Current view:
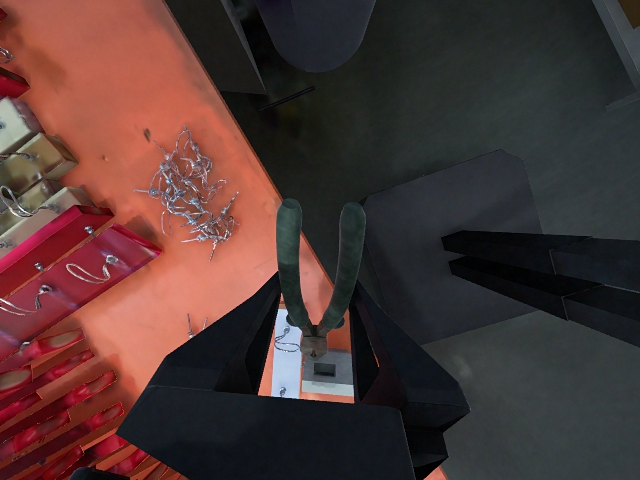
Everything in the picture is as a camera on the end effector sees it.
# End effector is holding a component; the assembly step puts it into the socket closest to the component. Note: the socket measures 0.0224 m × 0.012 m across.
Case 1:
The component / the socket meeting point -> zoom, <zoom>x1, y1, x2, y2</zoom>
<zoom>280, 280, 380, 380</zoom>
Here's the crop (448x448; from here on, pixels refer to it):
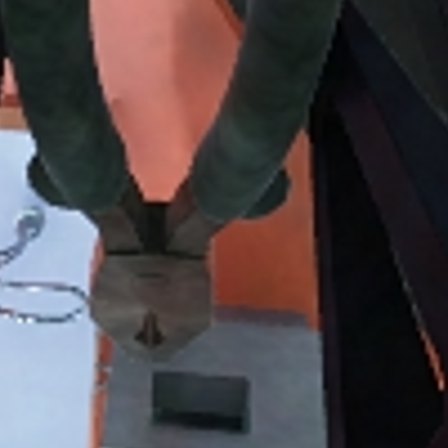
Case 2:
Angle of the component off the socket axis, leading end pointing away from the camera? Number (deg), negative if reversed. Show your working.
Leading end at [149, 350]
50 mm back along its center line: [155, 241]
If it were straight, that would be at [159, 197]
The difference has a component of 41.5 px towards the camera
At about 4.59 px/mm, that's 41.5 / 4.59 = 9.0 mm
Its back end leans asin(9.0 / 50) = 10° that way, so its leading end points away from the camera
Final answer: +10
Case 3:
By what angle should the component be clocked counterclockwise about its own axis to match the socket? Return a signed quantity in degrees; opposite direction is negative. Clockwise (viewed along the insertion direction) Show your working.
Across its leading end, its midline runs from [128, 349] to [169, 352]
Matched to the socket, that would run from [128, 348] to [169, 352]
So it's rolled about 2° counterclockwise
Final answer: -2
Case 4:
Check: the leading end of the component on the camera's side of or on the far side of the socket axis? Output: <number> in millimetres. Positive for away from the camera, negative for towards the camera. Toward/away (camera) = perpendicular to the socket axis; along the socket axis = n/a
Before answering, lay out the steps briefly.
Leading end at [149, 350], socket at [200, 401]
Gap along the axis ≈ 13.9 mm
Pushed straight in, it lands at [146, 387]
Its miss has a component of 7.1 px away from the camera
Scale that way ≈ 4.59 px/mm
Offset = 7.1 / 4.59 = 1.5 mm
Final answer: +1.5
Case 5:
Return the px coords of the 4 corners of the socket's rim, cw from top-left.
[153, 369], [250, 378], [250, 434], [148, 425]
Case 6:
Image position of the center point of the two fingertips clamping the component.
[166, 3]
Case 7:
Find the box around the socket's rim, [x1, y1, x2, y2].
[148, 369, 250, 434]
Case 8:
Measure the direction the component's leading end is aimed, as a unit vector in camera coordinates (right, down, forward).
[-0.05, 0.78, 0.62]
